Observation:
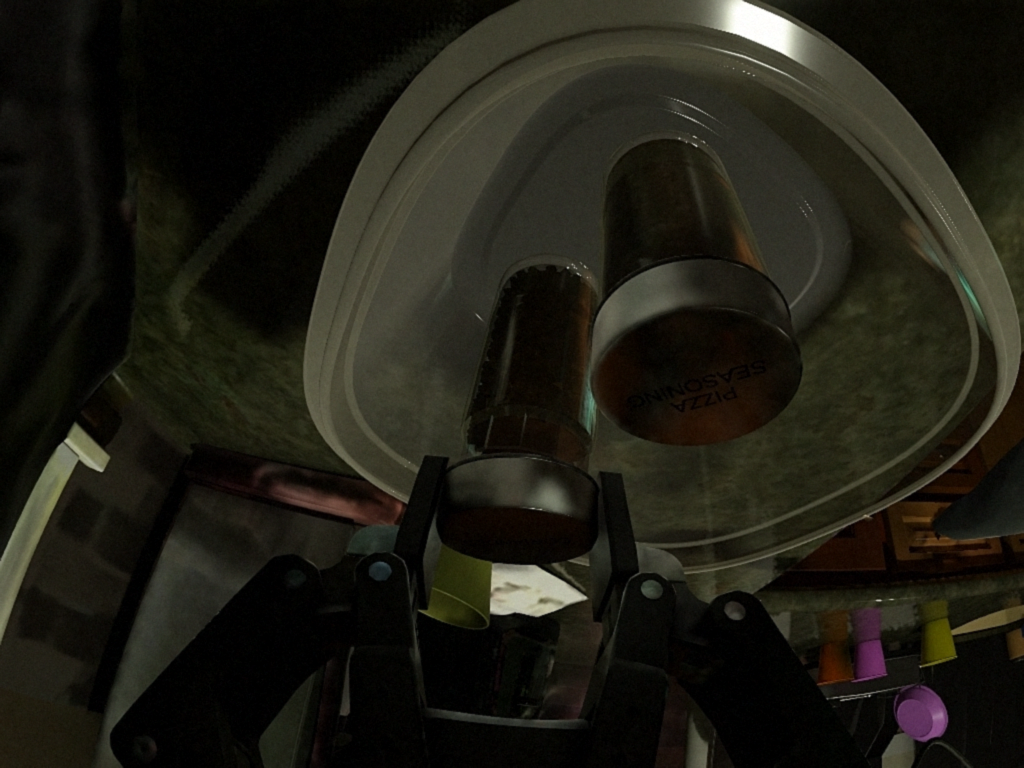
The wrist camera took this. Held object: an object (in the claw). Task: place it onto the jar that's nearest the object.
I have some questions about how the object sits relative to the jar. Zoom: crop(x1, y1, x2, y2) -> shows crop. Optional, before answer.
crop(400, 330, 660, 590)
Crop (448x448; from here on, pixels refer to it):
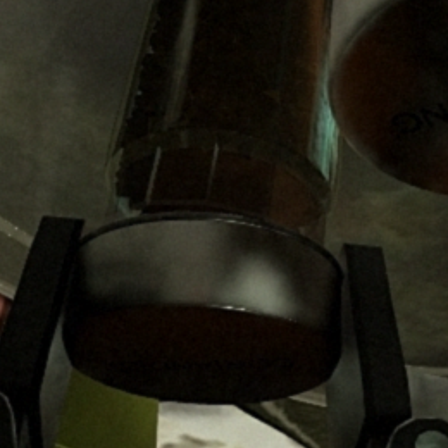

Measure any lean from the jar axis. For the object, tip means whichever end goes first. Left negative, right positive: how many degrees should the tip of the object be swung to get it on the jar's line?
5°

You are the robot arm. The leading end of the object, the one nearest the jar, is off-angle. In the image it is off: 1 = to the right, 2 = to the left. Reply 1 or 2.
2

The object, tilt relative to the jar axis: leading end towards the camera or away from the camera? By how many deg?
away, 1°

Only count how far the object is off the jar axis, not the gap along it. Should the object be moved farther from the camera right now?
Yes

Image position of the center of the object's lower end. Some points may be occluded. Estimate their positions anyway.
[204, 280]

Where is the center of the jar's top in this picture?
[208, 260]

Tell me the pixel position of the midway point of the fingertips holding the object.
[204, 268]

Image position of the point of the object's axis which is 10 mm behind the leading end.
[199, 337]

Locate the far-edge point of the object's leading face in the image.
[195, 333]

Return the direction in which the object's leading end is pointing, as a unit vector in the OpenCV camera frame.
[0.08, -0.77, 0.63]

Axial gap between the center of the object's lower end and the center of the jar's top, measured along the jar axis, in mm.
5.4 mm

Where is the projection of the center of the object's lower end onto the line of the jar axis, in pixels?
[203, 288]

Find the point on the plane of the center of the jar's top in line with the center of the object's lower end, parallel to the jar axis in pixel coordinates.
[209, 251]

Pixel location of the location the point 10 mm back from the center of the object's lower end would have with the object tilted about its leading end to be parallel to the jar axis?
[194, 336]
